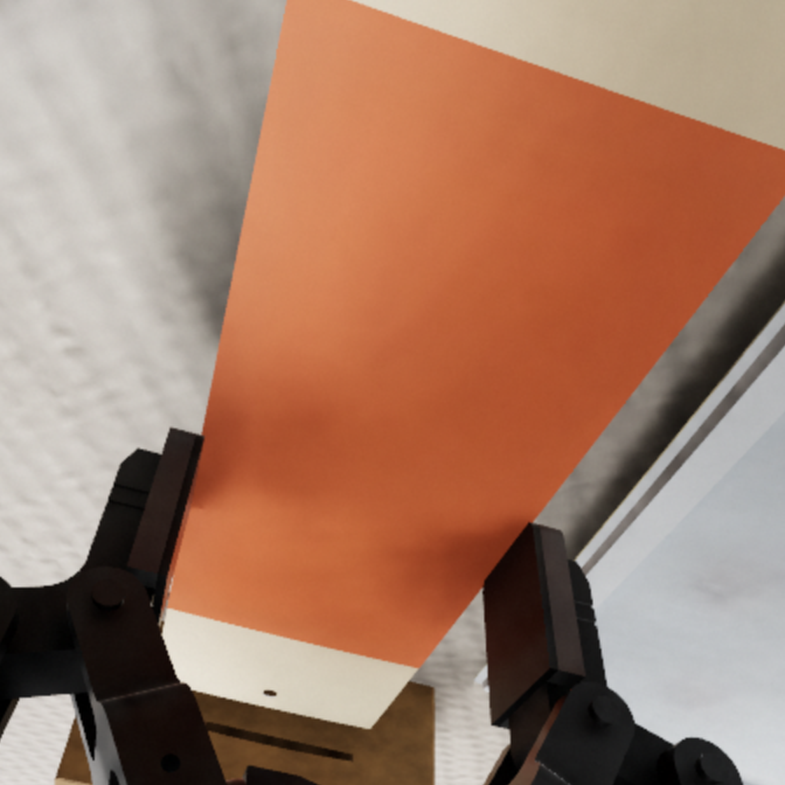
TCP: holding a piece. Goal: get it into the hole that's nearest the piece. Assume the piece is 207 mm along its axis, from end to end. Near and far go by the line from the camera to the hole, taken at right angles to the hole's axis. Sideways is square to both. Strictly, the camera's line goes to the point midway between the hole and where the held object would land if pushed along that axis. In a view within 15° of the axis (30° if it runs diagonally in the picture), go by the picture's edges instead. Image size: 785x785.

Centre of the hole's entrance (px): (247, 735)
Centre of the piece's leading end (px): (263, 705)
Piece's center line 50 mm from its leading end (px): (306, 613)
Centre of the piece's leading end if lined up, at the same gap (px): (259, 712)
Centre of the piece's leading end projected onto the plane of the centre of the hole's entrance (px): (251, 728)

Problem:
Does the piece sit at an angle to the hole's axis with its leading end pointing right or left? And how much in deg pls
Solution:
Right, 1°

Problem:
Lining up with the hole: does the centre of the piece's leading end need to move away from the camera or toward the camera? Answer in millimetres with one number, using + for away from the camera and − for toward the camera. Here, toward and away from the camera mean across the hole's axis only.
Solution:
-3

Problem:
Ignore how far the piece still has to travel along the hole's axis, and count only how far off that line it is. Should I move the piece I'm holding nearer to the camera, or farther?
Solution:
I should move it nearer.

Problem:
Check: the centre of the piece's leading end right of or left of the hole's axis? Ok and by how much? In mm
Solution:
0 mm
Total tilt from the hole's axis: 1°
